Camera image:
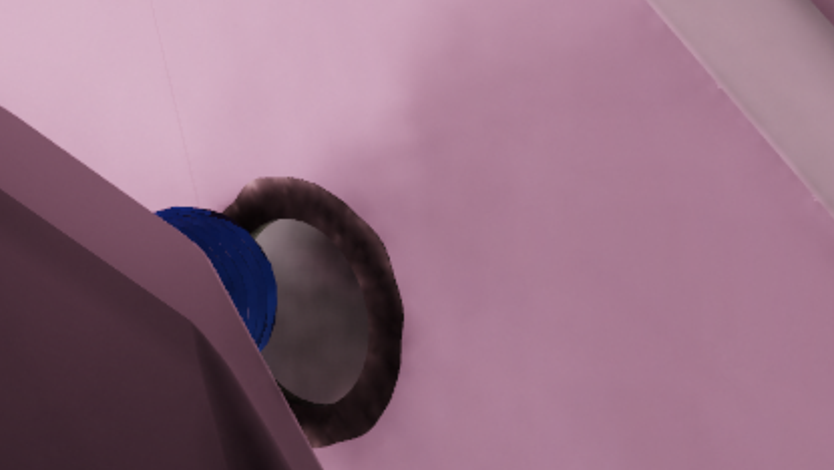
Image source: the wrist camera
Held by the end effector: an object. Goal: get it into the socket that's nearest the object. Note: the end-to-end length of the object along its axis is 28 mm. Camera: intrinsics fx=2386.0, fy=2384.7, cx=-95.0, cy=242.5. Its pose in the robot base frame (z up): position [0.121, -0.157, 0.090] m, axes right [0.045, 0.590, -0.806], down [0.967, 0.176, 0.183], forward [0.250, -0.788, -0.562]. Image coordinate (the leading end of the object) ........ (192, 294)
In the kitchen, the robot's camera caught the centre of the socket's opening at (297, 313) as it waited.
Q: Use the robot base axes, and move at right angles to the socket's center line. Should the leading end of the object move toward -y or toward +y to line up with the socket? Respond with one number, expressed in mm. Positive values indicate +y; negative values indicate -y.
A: 2.8

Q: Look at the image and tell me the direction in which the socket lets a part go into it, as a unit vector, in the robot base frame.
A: [0.00, 0.00, -1.00]

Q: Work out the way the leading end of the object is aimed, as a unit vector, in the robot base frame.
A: [0.13, -0.44, -0.89]

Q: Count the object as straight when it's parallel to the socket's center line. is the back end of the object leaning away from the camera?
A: no

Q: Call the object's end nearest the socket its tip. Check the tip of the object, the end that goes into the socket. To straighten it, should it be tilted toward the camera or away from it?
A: Toward the camera

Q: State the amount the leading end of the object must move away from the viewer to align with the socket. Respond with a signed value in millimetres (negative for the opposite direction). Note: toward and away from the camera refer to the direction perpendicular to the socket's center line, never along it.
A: -2.2

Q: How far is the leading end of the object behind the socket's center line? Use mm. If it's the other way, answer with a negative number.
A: 2.2

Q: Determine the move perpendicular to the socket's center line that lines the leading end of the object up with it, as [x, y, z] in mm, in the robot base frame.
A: [1.1, 2.8, 0.0]

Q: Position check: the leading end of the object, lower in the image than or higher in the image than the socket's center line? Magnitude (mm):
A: 2.1 mm higher

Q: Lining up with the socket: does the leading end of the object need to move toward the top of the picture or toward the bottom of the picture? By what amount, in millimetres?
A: 2.1 mm down
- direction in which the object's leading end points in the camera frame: [0.46, -0.12, 0.88]
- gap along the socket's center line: 3.8 mm
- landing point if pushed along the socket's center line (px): (253, 278)
